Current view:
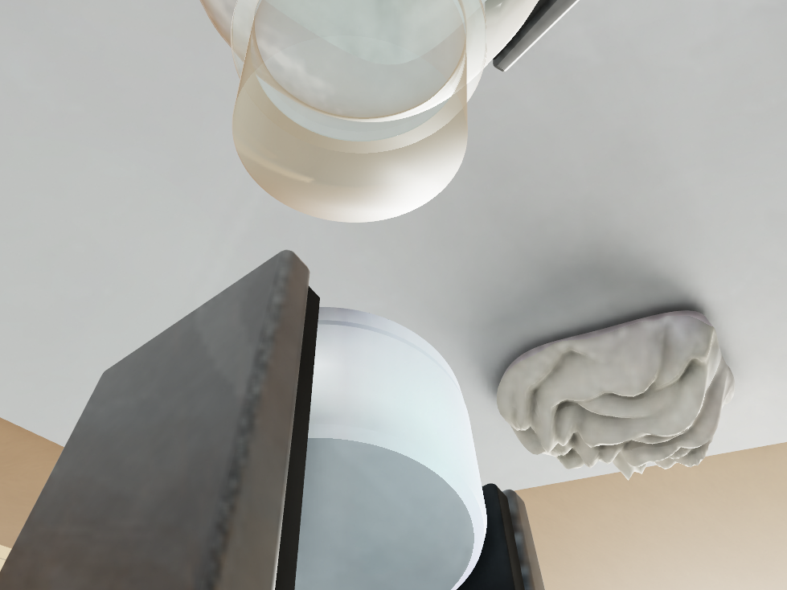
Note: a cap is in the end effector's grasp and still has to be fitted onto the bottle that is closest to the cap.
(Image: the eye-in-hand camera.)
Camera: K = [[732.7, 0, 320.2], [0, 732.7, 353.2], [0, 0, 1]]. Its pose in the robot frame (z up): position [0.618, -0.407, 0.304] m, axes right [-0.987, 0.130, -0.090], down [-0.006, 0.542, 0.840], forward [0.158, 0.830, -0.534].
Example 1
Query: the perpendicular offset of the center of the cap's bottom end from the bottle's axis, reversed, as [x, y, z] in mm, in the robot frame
[-2.5, -16.8, 0.0]
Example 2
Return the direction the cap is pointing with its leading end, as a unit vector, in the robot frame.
[0.11, 0.33, -0.94]
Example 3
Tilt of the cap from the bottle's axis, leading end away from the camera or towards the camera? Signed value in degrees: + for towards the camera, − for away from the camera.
-20
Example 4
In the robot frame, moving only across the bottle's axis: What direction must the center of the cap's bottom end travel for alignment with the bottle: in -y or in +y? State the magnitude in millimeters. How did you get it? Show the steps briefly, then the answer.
Move right ≈ -0.4 mm, along [-0.98, 0.17, 0.00]
Move away from the camera ≈ -17.0 mm, along [0.17, 0.98, 0.00]
y: -0.4 × 0.17 + -17.0 × 0.98 = -16.7 mm
Final answer: 16.7 mm -y
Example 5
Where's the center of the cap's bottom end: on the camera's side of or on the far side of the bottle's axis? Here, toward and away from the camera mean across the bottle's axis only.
Far side
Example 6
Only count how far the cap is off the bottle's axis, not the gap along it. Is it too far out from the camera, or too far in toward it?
Too far out from the camera, 17.0 mm.
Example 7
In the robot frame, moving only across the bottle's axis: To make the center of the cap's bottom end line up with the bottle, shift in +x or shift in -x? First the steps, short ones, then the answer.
Move right ≈ -0.4 mm, along [-0.98, 0.17, 0.00]
Move away from the camera ≈ -17.0 mm, along [0.17, 0.98, 0.00]
x: -0.4 × -0.98 + -17.0 × 0.17 = -2.5 mm
Final answer: -x
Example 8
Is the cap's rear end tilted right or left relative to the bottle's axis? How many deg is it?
3° right
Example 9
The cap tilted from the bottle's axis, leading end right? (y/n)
No
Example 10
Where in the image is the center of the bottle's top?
(348, 141)
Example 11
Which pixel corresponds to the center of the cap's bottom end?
(323, 422)
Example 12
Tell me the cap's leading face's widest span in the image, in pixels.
280
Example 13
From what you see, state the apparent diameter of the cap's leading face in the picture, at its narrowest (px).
208
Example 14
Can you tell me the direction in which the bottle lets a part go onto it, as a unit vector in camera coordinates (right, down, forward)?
[0.09, -0.84, 0.53]
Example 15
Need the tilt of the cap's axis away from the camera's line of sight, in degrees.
43
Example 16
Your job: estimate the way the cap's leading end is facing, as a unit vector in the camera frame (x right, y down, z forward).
[0.02, -0.61, 0.79]
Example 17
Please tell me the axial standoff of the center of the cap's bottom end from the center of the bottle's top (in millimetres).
35.5
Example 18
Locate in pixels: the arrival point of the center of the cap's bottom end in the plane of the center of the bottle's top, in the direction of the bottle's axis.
(343, 224)
